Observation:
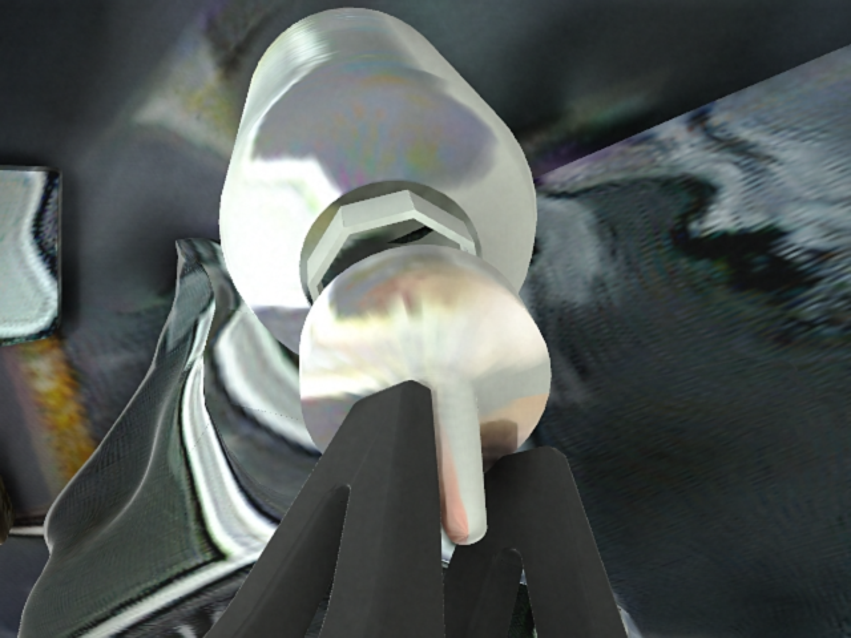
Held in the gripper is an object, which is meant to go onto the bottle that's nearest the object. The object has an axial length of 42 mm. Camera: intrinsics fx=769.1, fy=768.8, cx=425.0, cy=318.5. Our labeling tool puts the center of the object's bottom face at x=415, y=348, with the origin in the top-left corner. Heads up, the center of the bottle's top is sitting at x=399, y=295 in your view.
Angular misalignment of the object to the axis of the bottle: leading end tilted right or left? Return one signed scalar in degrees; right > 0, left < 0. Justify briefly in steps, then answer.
Leading end at x=415, y=348
30 mm back along its center line: x=450, y=469
If it were straight, that would be at x=447, y=469
The difference has a component of 2.3 px right
At about 7.86 px/mm, that's 2.3 / 7.86 = 0.3 mm
Its rear end leans asin(0.3 / 30) = 1° that way, so its leading end points left
Final answer: -1
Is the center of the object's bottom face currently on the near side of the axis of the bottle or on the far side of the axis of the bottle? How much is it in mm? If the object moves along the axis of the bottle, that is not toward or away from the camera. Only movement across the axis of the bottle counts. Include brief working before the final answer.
Leading end at x=415, y=348, bottle at x=399, y=295
Gap along the axis ≈ 14.1 mm
Pushed straight on, it lands at x=405, y=308
Its miss has a component of 13.8 px to the far side
Scale that way ≈ 5.0 px/mm
Offset = 13.8 / 5.0 = 2.8 mm
Final answer: 2.8 mm to the far side
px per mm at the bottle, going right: 5.7
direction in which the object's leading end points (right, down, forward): [-0.16, -0.48, 0.87]
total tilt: 1°
